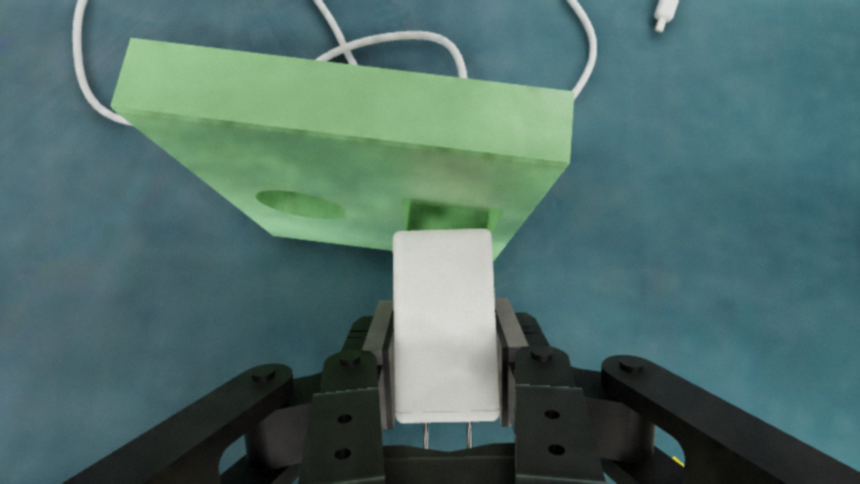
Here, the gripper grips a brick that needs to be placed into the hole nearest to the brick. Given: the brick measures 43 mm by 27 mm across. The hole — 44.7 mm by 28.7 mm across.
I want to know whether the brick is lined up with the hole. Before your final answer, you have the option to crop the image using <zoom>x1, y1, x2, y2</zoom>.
<zoom>240, 114, 610, 484</zoom>
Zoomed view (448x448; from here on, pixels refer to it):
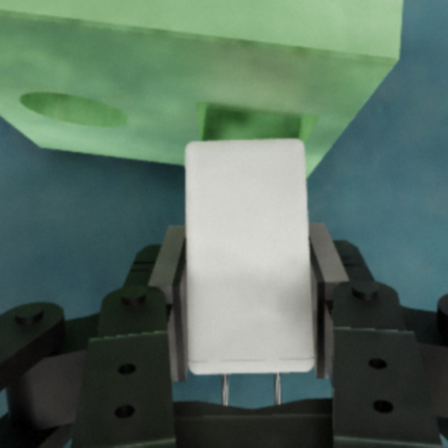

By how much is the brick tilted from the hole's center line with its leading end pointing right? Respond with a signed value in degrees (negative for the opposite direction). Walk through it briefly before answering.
Leading end at (244, 153)
50 mm back along its center line: (250, 354)
If it were straight, that would be at (219, 355)
The difference has a component of 30.9 px right
At about 4.13 px/mm, that's 30.9 / 4.13 = 7.5 mm
Its back end leans asin(7.5 / 50) = 9° that way, so its leading end points left
So: -9

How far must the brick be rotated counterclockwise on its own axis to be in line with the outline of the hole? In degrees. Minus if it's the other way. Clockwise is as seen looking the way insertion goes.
-2

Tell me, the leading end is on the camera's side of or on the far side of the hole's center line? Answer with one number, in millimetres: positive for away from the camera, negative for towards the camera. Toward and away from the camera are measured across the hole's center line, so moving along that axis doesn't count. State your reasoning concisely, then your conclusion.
Leading end at (244, 153), hole at (252, 133)
Gap along the axis ≈ 6.0 mm
Pushed straight in, it lands at (246, 130)
Its miss has a component of 1.8 px towards the camera
Scale that way ≈ 1.01 px/mm
Offset = 1.8 / 1.01 = 1.8 mm
So: -1.8

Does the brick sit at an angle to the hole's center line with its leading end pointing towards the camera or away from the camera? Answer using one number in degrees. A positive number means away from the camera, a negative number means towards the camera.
-4

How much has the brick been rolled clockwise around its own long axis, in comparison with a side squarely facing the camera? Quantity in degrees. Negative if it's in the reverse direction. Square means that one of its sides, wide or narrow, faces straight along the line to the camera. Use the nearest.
0

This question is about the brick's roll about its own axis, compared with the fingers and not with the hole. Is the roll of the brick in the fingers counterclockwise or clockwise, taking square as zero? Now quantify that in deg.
0°
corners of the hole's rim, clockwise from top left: (195, 100), (320, 115), (296, 158), (201, 146)
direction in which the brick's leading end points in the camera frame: [-0.03, -0.99, 0.15]
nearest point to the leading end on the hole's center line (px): (250, 155)
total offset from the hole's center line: 2.4 mm
